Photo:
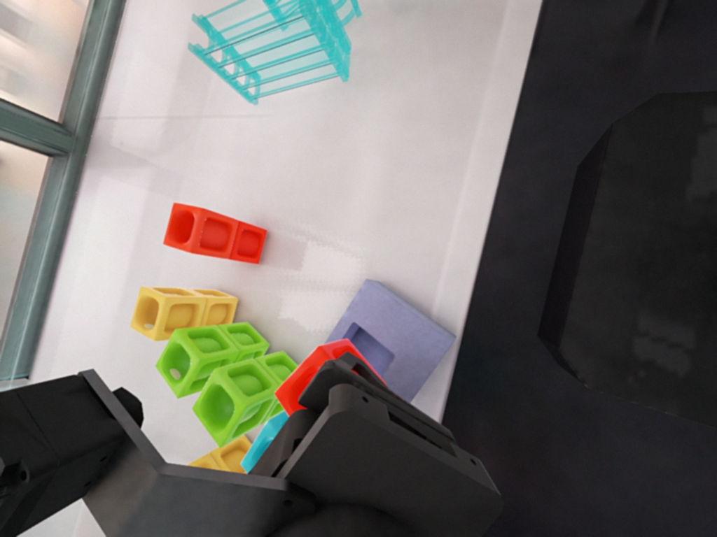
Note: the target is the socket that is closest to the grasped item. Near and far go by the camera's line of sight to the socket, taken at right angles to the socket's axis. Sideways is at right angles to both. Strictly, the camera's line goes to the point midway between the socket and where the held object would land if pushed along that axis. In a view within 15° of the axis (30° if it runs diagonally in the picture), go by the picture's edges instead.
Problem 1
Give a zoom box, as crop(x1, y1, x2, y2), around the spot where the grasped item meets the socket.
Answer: crop(270, 270, 440, 440)
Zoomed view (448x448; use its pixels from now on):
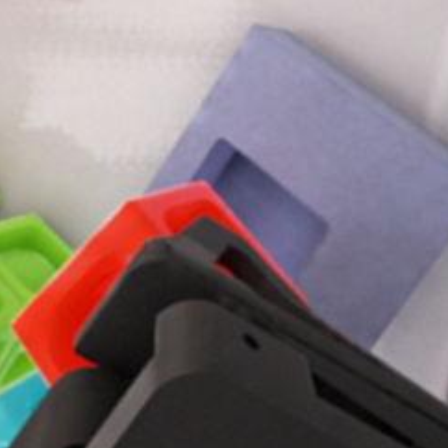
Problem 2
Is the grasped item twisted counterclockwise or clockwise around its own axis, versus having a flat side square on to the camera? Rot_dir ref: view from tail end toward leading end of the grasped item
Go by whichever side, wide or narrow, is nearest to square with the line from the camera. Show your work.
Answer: Across its leading end, its midline runs from (152, 230) to (255, 360)
Square to the camera, that would run from (163, 221) to (243, 370)
So it's rolled about 11° counterclockwise
So: Counterclockwise
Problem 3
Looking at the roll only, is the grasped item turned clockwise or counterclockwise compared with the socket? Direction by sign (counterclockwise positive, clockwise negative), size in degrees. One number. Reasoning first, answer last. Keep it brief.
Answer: Across its leading end, its midline runs from (152, 230) to (255, 360)
Matched to the socket, that would run from (145, 240) to (264, 350)
So it's rolled about 10° clockwise
So: -10
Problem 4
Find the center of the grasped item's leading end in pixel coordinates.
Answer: (202, 293)
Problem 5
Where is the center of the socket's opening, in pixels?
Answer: (235, 235)
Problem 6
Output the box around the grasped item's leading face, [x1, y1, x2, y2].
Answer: [103, 177, 312, 414]
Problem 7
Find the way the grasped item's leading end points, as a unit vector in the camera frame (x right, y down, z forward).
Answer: [0.35, 0.13, 0.93]
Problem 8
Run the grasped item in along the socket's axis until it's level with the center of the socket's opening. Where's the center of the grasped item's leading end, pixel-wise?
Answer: (249, 263)
